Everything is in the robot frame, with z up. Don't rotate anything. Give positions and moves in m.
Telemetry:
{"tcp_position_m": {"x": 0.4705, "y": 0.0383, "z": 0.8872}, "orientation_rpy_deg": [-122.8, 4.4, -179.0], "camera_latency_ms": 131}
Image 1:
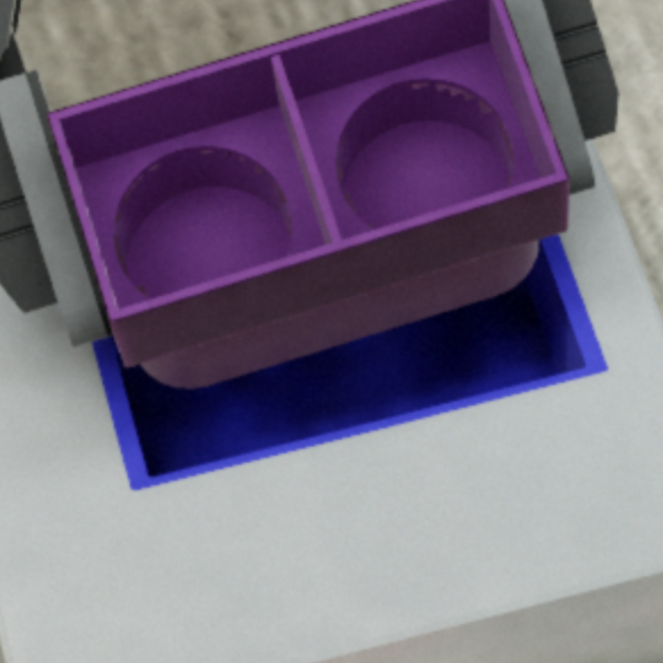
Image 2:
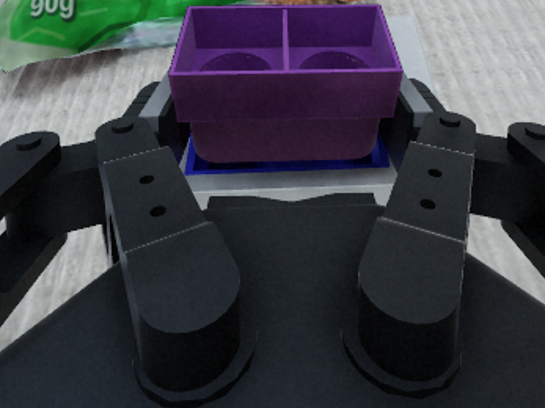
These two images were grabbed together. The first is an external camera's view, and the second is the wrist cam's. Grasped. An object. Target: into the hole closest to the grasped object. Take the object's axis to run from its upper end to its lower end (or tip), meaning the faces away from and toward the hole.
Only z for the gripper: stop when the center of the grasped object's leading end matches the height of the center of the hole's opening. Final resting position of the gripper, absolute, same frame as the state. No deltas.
{"x": 0.4705, "y": 0.0383, "z": 0.8768}
